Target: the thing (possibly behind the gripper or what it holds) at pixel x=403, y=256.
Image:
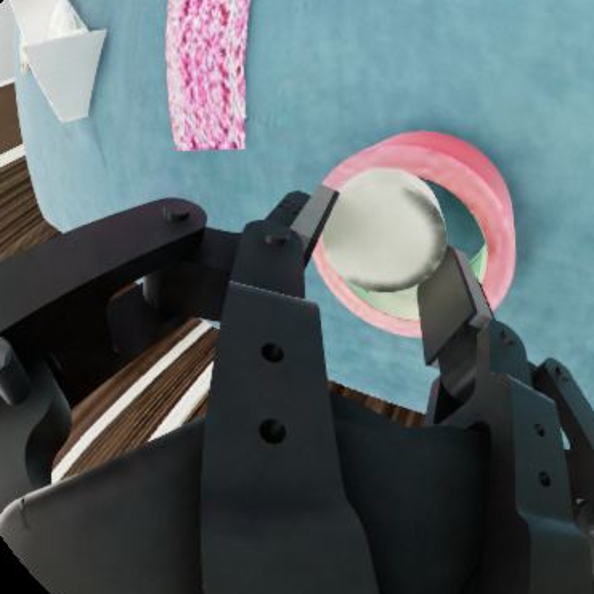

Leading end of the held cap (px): [385, 220]
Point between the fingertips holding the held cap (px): [381, 249]
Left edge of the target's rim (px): [328, 242]
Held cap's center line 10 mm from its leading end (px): [385, 232]
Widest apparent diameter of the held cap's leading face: 109 px
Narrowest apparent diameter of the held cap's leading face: 98 px
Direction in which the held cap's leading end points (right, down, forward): [0.06, -0.56, 0.83]
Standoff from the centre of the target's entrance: 17.8 mm
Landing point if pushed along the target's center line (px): [399, 203]
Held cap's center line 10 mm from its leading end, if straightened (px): [376, 231]

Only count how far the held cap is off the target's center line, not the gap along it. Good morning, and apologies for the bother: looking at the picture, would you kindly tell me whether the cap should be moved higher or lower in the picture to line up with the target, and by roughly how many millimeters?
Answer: Lower, by 24.9 mm

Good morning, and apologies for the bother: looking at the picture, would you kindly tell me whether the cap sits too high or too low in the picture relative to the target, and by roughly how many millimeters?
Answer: Too high, by 24.9 mm

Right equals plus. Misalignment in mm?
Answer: -2.8 mm

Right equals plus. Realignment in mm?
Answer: 2.8 mm

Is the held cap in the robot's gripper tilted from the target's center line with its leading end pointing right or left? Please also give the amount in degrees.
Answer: 17° left
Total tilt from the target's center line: 17°
